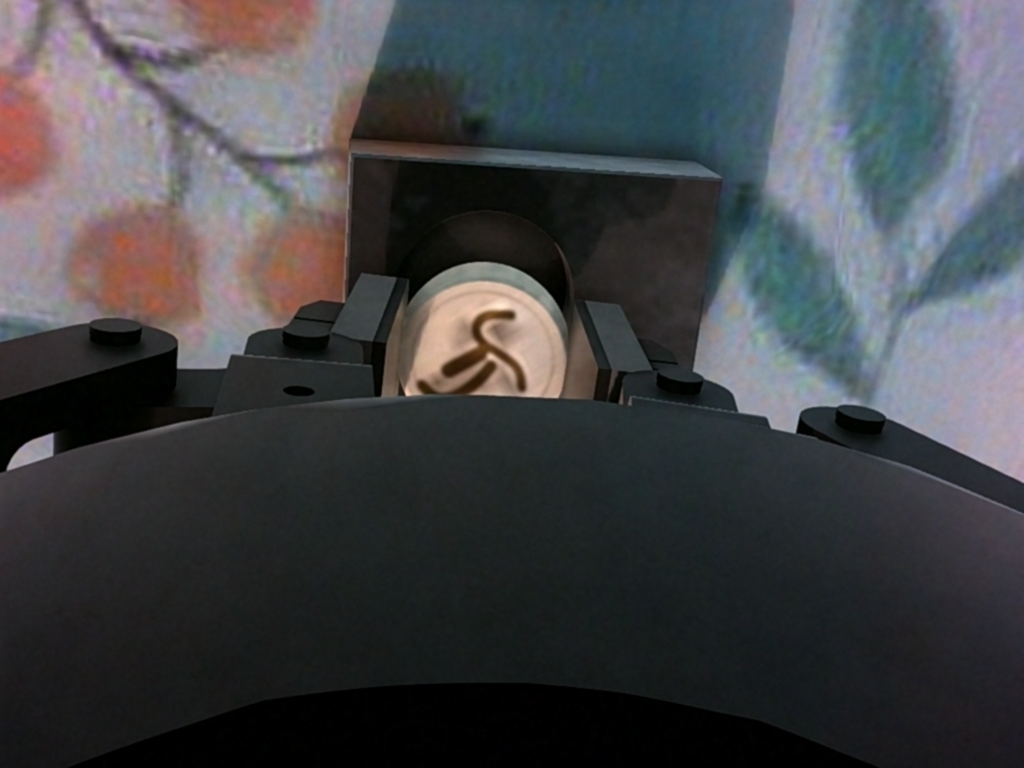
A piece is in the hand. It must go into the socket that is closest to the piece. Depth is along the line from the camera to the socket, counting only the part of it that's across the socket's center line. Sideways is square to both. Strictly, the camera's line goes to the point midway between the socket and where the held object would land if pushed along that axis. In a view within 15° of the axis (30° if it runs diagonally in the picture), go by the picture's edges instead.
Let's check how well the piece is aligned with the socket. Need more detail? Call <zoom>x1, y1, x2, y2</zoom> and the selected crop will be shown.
<zoom>260, 130, 680, 550</zoom>
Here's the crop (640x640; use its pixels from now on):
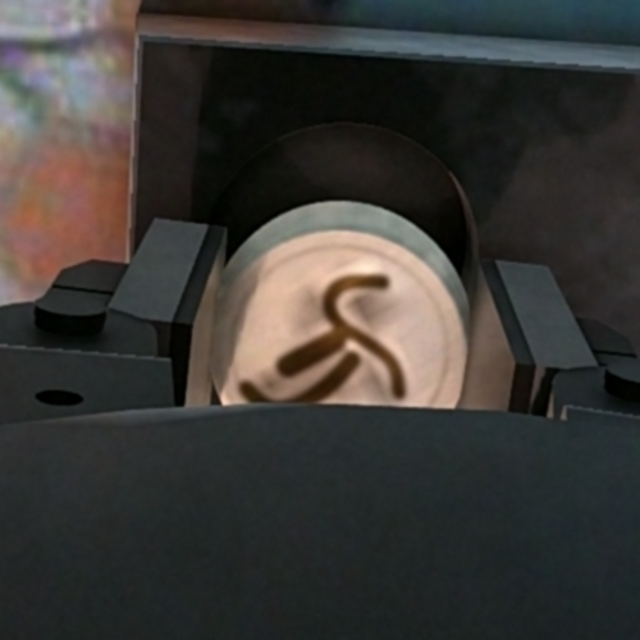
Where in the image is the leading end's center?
(339, 322)
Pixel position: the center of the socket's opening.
(341, 260)
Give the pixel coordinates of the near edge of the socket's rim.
(289, 133)
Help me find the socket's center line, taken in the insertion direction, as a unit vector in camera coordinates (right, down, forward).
[-0.15, -0.36, 0.92]
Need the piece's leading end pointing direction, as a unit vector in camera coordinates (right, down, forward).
[-0.02, -0.30, 0.95]
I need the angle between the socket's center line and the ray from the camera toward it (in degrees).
18°
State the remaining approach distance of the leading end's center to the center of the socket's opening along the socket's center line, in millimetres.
4.0 mm
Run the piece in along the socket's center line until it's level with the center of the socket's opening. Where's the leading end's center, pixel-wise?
(334, 309)
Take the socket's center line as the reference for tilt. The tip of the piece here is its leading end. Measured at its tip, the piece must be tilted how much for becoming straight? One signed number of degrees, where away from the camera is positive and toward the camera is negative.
-6°
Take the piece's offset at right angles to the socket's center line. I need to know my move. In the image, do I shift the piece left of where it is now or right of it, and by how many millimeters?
Right of it, 2.4 mm
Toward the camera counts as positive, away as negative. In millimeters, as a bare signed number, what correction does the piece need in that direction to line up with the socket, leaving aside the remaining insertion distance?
4.5
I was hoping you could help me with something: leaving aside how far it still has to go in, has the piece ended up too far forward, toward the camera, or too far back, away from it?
back
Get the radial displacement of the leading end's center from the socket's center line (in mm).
5.1 mm
